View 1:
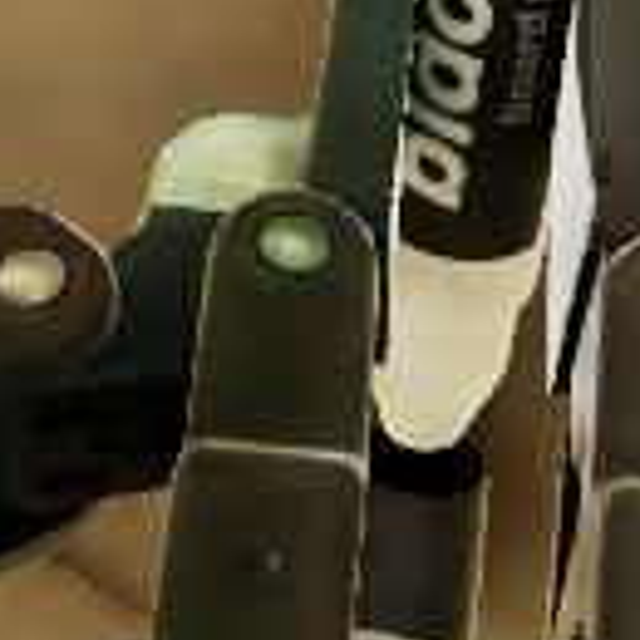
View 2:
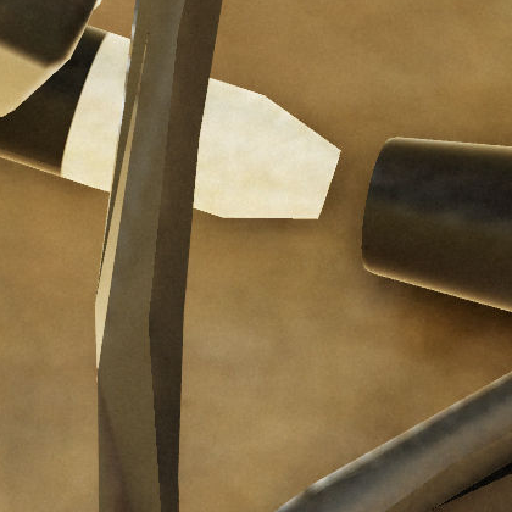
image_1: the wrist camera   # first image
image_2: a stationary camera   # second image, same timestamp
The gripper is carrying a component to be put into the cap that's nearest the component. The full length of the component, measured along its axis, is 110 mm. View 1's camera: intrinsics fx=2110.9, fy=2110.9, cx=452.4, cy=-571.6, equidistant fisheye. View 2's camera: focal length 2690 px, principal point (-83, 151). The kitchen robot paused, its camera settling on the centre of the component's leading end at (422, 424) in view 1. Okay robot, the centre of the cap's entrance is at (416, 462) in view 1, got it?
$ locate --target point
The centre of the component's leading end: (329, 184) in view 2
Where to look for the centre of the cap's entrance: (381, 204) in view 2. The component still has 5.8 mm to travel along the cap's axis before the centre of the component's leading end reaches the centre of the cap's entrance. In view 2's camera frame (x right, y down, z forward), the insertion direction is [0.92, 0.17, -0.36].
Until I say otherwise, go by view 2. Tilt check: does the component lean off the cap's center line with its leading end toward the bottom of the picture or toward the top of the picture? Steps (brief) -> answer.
Leading end at (329, 184)
30 mm back along its center line: (74, 101)
If it were straight, that would be at (76, 139)
The difference has a component of 37.2 px toward the top of the picture
At about 8.75 px/mm, that's 37.2 / 8.75 = 4.3 mm
Its rear end leans asin(4.3 / 30) = 8° that way, so its leading end points toward the bottom of the picture
So: down

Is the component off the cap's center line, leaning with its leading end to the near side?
no

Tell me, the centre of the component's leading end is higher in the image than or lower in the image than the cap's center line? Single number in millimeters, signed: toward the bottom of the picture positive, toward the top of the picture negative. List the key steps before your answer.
Leading end at (329, 184), cap at (381, 204)
Gap along the axis ≈ 5.8 mm
Pushed straight in, it lands at (380, 193)
Its miss has a component of 10.5 px toward the top of the picture
Scale that way ≈ 9.02 px/mm
Offset = 10.5 / 9.02 = 1.2 mm
So: -1.2

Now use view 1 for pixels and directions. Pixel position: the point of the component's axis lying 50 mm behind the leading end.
(491, 18)

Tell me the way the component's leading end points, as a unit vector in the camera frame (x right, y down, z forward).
[-0.13, 0.96, 0.25]

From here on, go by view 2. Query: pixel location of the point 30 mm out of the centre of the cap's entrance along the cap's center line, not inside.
(126, 158)

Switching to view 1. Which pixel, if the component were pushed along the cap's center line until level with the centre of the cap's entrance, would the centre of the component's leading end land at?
(414, 471)
